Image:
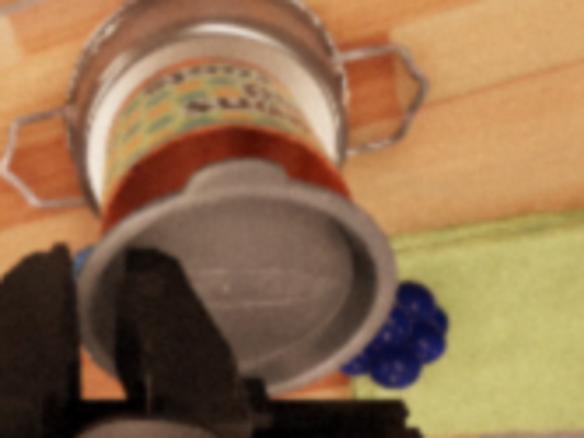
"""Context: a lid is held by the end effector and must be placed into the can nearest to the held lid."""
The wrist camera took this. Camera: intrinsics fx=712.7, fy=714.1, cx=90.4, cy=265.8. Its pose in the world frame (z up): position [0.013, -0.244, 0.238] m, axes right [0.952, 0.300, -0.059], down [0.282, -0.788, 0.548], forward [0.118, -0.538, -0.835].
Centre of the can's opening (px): (225, 243)
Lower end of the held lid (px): (226, 287)
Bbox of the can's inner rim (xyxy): [103, 128, 348, 338]
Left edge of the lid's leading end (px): (103, 310)
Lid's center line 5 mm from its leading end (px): (230, 305)
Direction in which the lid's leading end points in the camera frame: [-0.01, -0.69, 0.72]
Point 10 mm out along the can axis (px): (229, 265)
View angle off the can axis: 32 degrees
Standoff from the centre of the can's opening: 2.8 cm
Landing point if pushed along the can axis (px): (215, 221)
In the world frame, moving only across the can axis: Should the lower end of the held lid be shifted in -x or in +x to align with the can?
+x
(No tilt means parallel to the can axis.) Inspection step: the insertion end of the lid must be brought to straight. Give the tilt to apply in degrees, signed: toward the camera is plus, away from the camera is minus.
-11°
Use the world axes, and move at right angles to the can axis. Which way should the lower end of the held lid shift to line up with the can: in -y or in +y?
-y
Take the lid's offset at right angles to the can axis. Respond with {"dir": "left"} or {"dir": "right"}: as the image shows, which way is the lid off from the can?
{"dir": "left"}
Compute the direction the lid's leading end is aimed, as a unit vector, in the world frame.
[-0.12, 0.15, -0.98]
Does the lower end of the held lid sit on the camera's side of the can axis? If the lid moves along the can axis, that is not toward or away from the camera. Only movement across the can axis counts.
Yes
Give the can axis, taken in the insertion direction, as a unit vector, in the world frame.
[0.00, 0.00, -1.00]
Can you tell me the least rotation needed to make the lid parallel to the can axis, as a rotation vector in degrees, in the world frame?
[-9, -7, 0]
